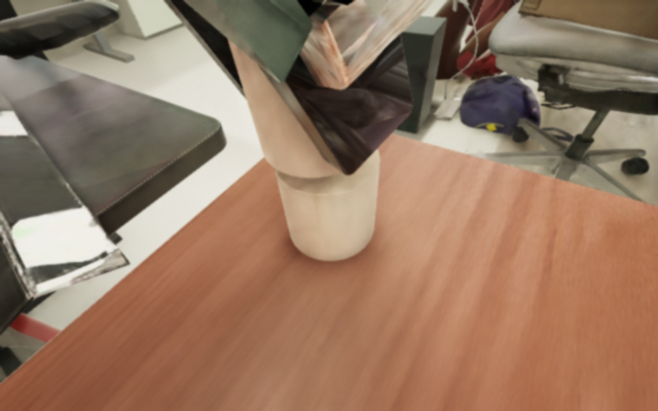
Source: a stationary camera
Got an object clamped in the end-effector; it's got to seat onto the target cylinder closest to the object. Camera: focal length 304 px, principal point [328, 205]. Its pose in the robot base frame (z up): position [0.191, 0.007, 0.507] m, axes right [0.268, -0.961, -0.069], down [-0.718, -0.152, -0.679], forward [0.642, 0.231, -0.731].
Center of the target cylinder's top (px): [326, 157]
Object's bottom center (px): [316, 140]
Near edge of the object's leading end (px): [320, 178]
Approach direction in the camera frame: [0.07, 0.68, 0.73]
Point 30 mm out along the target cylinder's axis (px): [315, 37]
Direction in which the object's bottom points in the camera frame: [0.09, 0.64, 0.76]
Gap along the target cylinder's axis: 4.3 mm
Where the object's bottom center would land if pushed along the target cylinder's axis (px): [318, 153]
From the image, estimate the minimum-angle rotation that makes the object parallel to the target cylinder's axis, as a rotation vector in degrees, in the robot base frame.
[0, 3, 0]
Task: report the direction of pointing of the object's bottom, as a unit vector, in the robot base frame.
[0.05, 0.00, -1.00]
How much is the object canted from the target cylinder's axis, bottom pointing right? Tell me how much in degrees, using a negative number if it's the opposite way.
1
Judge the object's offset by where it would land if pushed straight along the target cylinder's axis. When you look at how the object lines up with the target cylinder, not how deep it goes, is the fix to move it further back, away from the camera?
No
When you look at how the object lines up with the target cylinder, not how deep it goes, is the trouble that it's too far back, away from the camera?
Yes
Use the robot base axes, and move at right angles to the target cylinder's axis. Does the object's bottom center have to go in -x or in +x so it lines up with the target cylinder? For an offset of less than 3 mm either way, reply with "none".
none
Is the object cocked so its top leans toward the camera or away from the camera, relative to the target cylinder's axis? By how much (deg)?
Toward, 3°
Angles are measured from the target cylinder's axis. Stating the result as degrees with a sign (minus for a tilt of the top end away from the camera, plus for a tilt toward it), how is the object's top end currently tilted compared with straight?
+3°
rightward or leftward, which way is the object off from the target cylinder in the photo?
leftward
